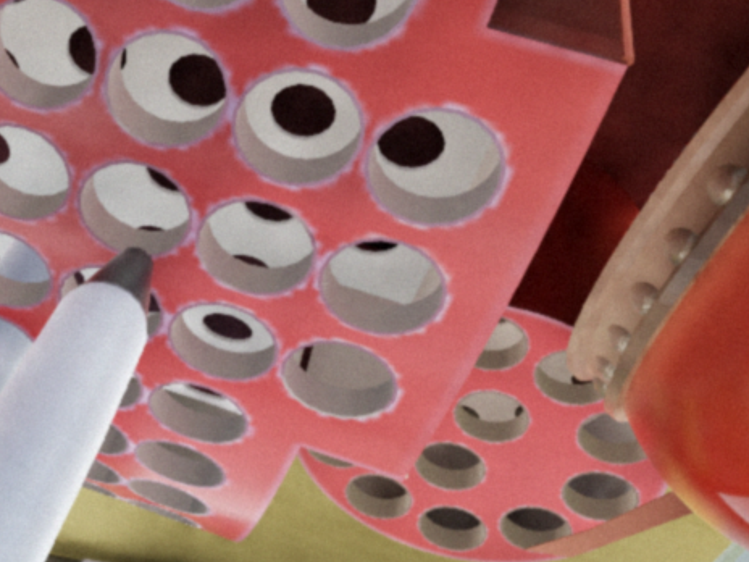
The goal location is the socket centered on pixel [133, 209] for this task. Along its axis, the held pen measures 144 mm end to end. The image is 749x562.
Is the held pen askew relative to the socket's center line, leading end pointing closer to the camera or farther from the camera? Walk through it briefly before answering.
Leading end at [139, 256]
30 mm back along its center line: [47, 426]
If it were straight, that would be at [59, 441]
The difference has a component of 8.4 px closer to the camera
At about 6.67 px/mm, that's 8.4 / 6.67 = 1.3 mm
Its tail end leans asin(1.3 / 30) = 2° that way, so its leading end points farther from the camera
=> farther

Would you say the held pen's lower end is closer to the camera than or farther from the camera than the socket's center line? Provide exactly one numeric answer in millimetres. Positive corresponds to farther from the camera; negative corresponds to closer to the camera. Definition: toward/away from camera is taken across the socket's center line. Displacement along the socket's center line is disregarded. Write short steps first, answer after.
Leading end at [139, 256], socket at [133, 209]
Gap along the axis ≈ 2.2 mm
Pushed straight in, it lands at [143, 244]
Its miss has a component of 28.0 px farther from the camera
Scale that way ≈ 6.57 px/mm
Offset = 28.0 / 6.57 = 4.3 mm
=> +4.3

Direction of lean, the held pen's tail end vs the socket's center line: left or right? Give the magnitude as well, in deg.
3 degrees left

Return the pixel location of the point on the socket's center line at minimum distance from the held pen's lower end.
[128, 220]
